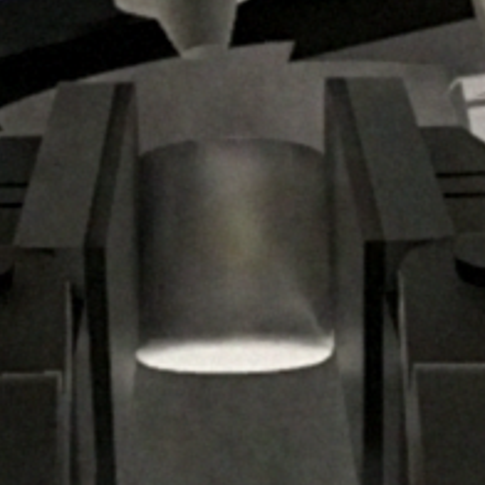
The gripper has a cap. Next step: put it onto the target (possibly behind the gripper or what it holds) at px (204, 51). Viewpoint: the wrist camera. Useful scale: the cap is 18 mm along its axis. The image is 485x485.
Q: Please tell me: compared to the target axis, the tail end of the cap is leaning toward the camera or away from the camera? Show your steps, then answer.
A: If it were straight, the cap would be seen about 77° from end-on
It's seen about 76° from end-on
Its tail end leans 77 - 76 = 1° toward the camera, so its leading end points away from the camera
=> Toward
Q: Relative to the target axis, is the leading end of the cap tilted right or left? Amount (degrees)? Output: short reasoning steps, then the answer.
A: Leading end at [230, 160]
10 mm back along its center line: [232, 267]
If it were straight, that would be at [249, 266]
The difference has a component of 17.2 px left
At about 10.98 px/mm, that's 17.2 / 10.98 = 1.6 mm
Its tail end leans asin(1.6 / 10) = 9° that way, so its leading end points right
=> 9° right
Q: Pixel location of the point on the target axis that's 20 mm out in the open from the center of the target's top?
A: [242, 258]
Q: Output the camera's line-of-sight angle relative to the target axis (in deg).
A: 74
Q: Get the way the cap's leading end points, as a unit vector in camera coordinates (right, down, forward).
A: [-0.02, -0.94, 0.33]
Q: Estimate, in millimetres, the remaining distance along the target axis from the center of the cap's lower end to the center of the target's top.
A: 10.8 mm
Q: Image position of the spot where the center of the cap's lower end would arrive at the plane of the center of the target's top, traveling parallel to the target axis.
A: [210, 50]
